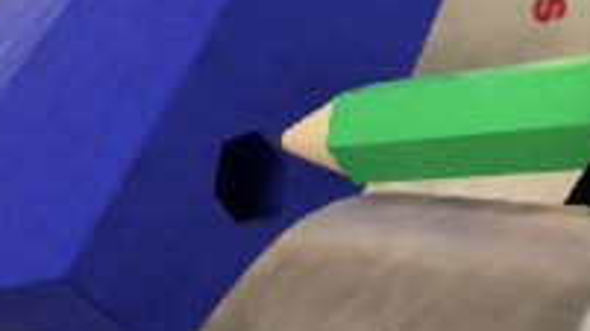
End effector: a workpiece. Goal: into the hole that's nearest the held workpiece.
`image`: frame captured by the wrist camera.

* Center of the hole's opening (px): (252,179)
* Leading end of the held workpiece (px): (271,142)
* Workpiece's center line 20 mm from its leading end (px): (444,124)
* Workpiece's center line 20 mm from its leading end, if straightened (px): (465,97)
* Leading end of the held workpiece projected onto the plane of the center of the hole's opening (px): (217,154)
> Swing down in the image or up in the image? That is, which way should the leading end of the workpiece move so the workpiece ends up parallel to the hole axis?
Down
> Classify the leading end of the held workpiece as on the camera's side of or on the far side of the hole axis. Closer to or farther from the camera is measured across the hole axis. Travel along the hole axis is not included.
Camera's side
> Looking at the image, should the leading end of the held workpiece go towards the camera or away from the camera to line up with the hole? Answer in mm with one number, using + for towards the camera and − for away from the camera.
-3.4
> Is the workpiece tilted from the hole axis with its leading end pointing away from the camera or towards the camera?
Away
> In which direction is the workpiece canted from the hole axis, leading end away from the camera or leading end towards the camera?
Away
